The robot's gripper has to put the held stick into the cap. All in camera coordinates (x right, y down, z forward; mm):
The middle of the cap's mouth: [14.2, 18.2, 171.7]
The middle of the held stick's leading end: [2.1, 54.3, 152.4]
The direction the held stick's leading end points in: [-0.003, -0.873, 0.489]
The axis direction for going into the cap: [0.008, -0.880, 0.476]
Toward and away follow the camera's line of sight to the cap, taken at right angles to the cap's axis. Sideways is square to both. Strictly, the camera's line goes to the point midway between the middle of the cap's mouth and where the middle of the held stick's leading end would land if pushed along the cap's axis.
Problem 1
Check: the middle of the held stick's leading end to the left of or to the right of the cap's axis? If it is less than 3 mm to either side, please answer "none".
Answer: left
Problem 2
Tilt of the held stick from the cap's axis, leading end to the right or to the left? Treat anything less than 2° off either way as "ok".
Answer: ok
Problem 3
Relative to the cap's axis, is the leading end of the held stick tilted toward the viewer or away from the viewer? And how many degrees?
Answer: away, 1°
